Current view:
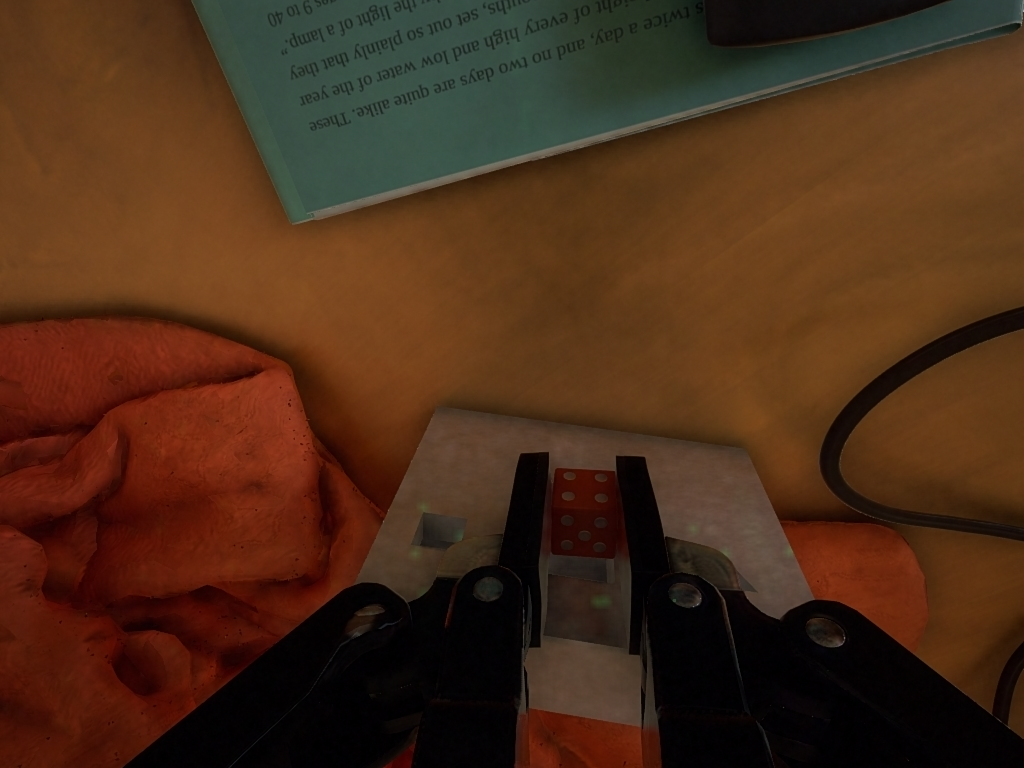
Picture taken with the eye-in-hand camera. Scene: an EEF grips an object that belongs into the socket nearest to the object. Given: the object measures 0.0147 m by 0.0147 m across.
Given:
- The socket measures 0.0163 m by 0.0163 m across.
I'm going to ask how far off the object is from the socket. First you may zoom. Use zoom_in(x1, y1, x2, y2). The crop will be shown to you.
zoom_in(510, 450, 670, 610)
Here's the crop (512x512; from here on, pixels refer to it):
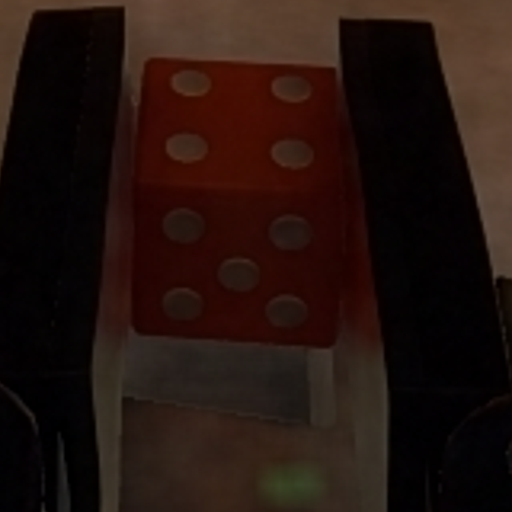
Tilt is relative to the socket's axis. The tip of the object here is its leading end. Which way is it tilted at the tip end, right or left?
right
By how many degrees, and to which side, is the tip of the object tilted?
7.2° to the right
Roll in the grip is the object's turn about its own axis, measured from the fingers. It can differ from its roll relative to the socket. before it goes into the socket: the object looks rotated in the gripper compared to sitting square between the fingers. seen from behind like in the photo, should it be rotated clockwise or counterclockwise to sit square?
counterclockwise
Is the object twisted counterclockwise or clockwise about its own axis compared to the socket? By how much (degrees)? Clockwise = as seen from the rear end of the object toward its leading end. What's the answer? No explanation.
Clockwise, 1.1°
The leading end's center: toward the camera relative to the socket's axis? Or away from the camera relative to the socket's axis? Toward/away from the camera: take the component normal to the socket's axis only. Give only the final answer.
Away
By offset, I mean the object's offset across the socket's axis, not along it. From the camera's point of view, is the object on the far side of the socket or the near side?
The far side
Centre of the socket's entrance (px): [223, 328]
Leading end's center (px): [235, 274]
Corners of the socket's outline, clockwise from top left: [122, 237], [326, 268], [336, 429], [109, 394]
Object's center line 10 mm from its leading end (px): [238, 170]
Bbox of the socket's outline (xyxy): [109, 237, 336, 429]
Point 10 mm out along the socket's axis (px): [243, 227]
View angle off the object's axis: 46.5°
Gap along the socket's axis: 4 mm
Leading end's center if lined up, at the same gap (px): [231, 289]
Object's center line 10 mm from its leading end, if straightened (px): [256, 171]
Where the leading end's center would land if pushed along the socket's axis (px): [227, 313]
